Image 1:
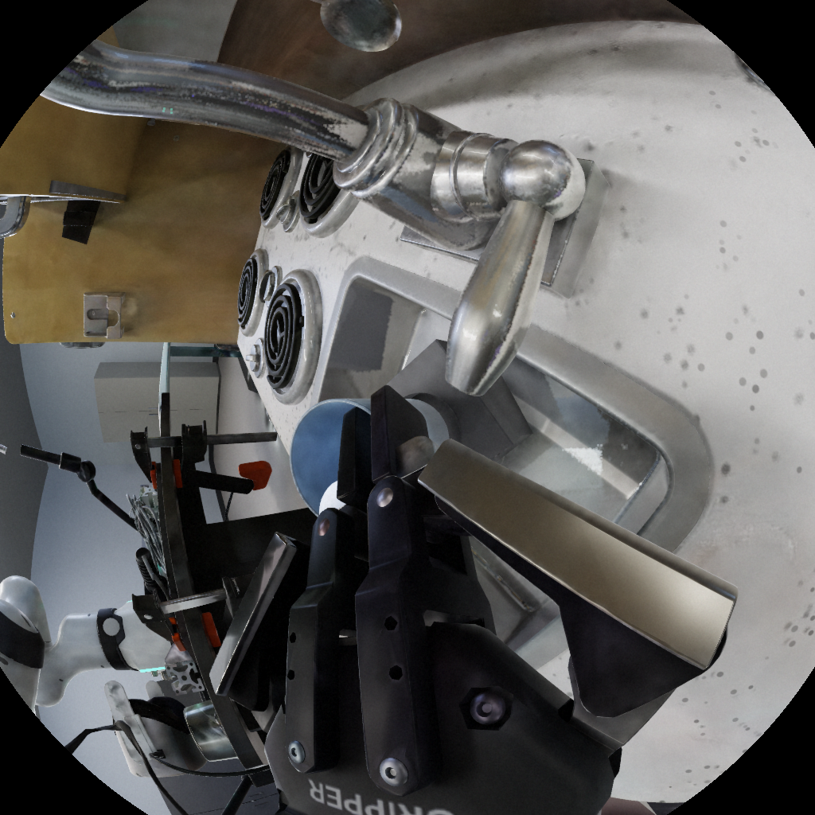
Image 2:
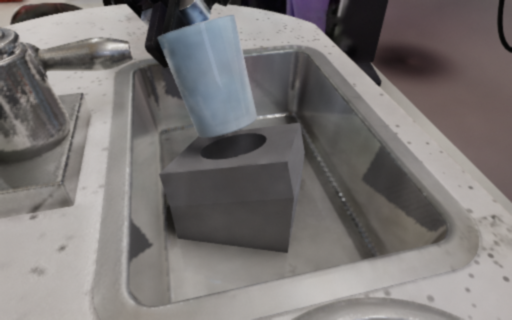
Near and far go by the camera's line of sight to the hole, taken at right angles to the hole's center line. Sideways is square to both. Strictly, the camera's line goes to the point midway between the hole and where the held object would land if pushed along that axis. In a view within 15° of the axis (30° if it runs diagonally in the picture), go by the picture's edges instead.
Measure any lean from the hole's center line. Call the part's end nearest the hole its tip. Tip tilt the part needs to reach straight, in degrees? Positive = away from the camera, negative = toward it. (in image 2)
+2°
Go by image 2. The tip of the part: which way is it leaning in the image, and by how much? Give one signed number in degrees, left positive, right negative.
-4°
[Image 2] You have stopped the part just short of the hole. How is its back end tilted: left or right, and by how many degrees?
Left, 4°
